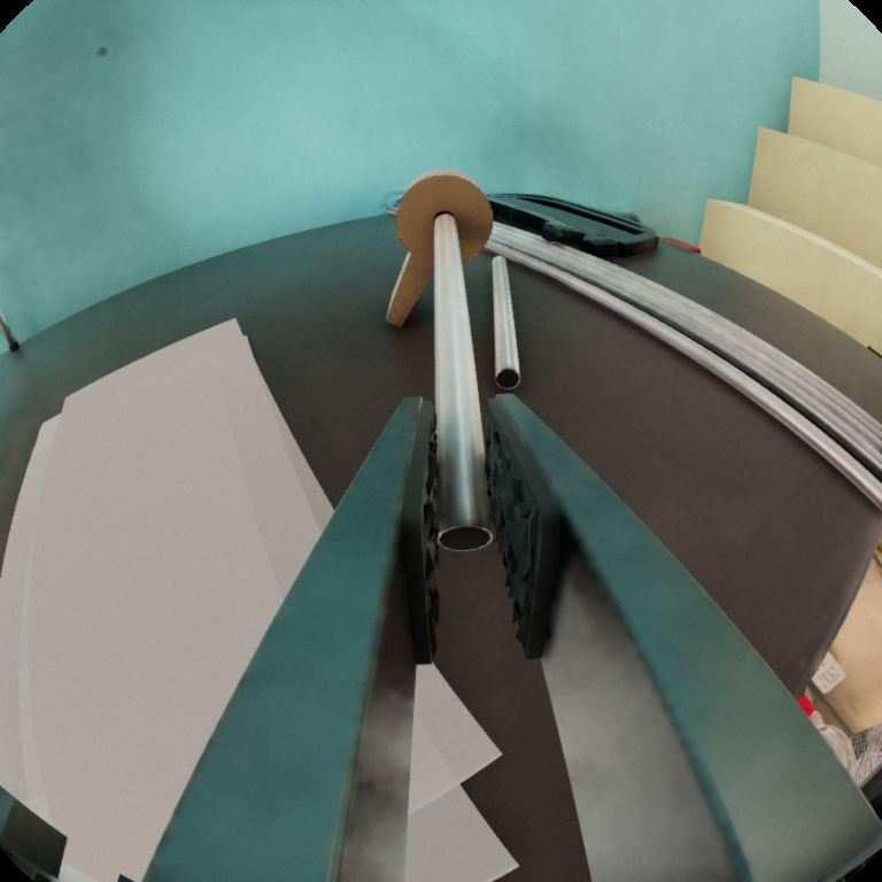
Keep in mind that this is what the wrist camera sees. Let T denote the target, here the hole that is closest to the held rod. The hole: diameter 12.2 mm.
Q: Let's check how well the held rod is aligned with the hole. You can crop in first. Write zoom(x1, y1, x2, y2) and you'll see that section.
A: zoom(390, 140, 510, 260)
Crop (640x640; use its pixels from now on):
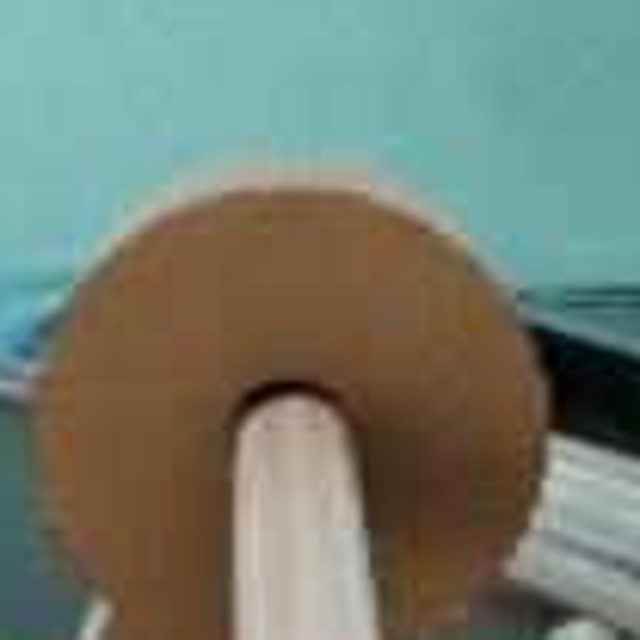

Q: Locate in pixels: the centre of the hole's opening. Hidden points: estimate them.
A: [289, 437]

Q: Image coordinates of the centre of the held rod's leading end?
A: [293, 447]

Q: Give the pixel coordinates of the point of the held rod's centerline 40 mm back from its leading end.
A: [304, 605]

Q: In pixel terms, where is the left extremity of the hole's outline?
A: [226, 437]

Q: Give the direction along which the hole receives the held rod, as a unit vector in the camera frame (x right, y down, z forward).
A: [-0.01, -0.67, 0.74]

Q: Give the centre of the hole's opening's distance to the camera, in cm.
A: 23.0 cm

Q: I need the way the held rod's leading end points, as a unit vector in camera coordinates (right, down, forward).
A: [-0.02, -0.76, 0.65]

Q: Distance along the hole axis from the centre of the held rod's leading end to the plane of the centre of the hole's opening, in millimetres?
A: Unclear from nearly end-on: roughly 0 to 21 mm. A look from the side would help.

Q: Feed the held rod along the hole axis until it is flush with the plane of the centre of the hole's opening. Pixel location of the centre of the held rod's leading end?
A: [292, 438]

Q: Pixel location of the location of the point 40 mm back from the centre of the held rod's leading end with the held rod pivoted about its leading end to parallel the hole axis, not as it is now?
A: [301, 548]

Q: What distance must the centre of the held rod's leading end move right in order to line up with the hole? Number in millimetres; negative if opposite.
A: -0.3

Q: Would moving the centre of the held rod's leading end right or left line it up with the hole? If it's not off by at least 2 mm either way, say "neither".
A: neither

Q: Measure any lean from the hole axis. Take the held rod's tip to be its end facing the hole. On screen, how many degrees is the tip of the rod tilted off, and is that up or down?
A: 7°, up

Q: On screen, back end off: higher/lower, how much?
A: Lower, 7°
